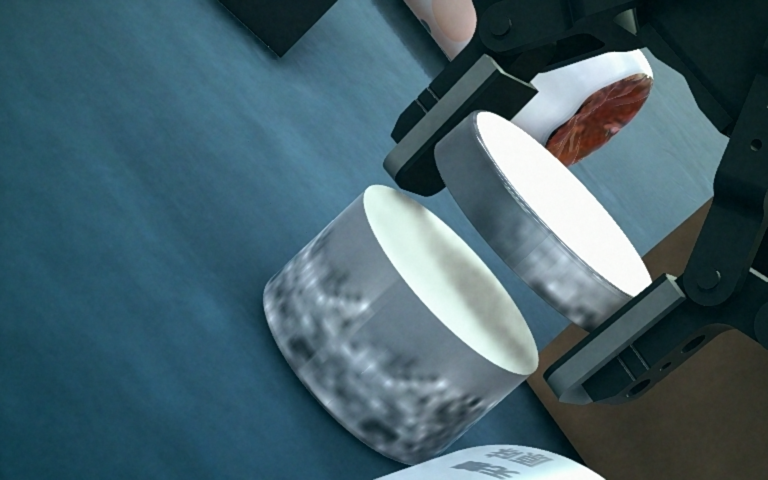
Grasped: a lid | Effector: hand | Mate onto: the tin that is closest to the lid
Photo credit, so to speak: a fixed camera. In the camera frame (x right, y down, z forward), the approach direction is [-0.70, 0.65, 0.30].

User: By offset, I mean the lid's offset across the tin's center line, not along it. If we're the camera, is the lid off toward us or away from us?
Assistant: away from us

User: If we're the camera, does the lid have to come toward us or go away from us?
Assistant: toward us

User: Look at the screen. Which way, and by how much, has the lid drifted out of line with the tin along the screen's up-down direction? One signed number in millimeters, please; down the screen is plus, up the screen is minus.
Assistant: +5.1 mm

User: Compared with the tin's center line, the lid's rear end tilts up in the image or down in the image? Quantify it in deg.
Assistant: 1° up

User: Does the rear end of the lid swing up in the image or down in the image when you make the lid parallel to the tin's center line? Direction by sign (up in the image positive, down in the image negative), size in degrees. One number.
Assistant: -1

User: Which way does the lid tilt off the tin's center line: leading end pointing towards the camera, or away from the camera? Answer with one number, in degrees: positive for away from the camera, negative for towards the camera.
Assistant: 0

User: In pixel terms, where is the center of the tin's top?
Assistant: [452, 277]

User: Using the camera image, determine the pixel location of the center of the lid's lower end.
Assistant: [527, 238]

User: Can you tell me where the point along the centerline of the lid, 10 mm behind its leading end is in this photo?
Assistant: [558, 210]

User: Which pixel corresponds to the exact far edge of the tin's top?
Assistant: [478, 255]

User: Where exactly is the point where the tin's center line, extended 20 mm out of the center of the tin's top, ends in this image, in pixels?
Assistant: [513, 222]

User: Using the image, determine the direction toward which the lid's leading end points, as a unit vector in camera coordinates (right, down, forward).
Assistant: [-0.69, 0.66, 0.29]

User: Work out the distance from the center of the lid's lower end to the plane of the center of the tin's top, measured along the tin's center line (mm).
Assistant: 19.3

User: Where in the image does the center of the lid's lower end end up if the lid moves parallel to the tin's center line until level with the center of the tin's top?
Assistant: [468, 292]

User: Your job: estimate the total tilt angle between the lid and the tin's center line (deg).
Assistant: 1
